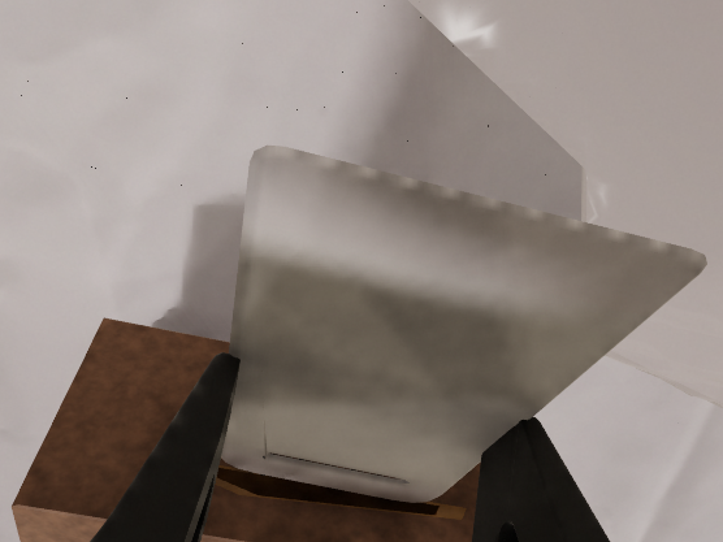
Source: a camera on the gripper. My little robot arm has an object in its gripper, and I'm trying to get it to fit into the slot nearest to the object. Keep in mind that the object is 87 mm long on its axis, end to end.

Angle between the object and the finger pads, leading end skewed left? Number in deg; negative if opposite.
0

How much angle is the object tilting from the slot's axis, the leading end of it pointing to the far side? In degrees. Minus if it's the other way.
15

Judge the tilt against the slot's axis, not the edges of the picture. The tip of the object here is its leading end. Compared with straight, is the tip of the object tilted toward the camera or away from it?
The tip is tilted 15° away from the camera.

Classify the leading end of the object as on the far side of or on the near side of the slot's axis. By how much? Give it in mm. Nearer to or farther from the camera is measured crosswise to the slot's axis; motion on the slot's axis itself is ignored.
0 mm

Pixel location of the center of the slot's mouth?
[328, 496]

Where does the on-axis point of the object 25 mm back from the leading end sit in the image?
[350, 443]

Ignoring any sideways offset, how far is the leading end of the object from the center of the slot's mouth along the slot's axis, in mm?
3 mm

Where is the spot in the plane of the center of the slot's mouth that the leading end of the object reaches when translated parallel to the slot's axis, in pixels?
[321, 493]
